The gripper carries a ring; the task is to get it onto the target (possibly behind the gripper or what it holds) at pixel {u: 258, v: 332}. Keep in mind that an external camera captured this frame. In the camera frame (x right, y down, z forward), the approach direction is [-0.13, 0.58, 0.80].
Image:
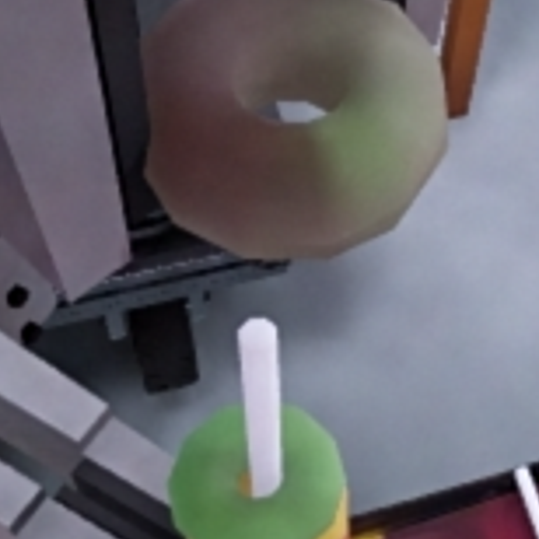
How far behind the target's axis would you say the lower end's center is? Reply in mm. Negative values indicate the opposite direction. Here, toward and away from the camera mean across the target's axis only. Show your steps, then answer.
Lower end at (288, 154), target at (258, 332)
Gap along the axis ≈ 29.1 mm
Pushed straight on, it lands at (286, 383)
Its miss has a component of 52.3 px toward the viewer
Scale that way ≈ 10.85 px/mm
Offset = 52.3 / 10.85 = 4.8 mm
=> -4.8

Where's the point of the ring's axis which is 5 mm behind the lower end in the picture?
(290, 97)

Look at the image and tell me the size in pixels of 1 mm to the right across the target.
12.4

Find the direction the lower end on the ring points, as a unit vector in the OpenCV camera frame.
[-0.14, 0.59, 0.80]

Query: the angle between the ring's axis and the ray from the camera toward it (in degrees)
39

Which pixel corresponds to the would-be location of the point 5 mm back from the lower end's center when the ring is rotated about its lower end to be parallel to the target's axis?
(289, 97)
